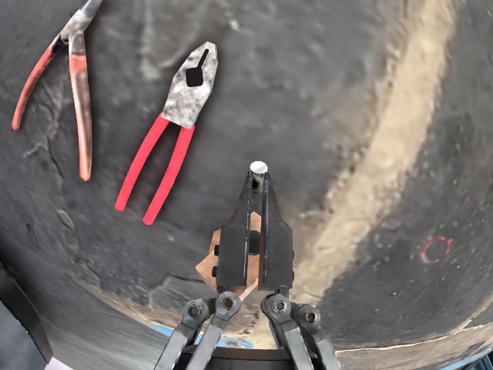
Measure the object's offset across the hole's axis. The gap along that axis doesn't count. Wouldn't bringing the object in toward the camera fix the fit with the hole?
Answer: Yes
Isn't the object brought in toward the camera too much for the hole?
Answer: No
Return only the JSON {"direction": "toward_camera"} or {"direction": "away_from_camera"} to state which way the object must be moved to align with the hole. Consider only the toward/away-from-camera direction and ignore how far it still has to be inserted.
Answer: {"direction": "toward_camera"}
